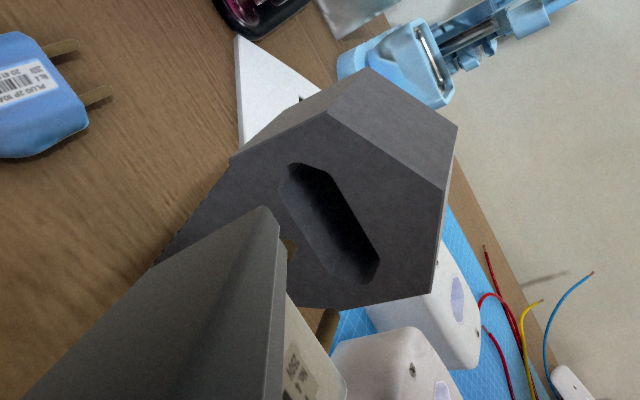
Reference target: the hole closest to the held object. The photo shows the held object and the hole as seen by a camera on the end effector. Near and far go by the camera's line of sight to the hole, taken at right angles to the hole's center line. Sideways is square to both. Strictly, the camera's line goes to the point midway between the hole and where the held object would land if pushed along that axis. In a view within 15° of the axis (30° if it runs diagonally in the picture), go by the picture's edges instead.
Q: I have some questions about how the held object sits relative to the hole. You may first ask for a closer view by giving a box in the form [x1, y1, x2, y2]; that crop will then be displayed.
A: [200, 60, 540, 400]
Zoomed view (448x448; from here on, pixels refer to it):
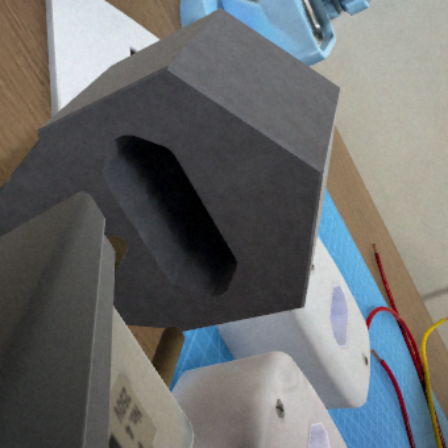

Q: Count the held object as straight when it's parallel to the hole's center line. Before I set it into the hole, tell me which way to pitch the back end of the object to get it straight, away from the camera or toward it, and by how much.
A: Away from the camera by 8°
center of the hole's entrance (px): (170, 220)
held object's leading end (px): (147, 287)
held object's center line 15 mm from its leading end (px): (120, 346)
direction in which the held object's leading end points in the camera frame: [0.25, -0.42, 0.87]

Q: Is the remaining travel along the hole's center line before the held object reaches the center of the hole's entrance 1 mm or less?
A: no
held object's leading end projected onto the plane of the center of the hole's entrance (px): (180, 225)
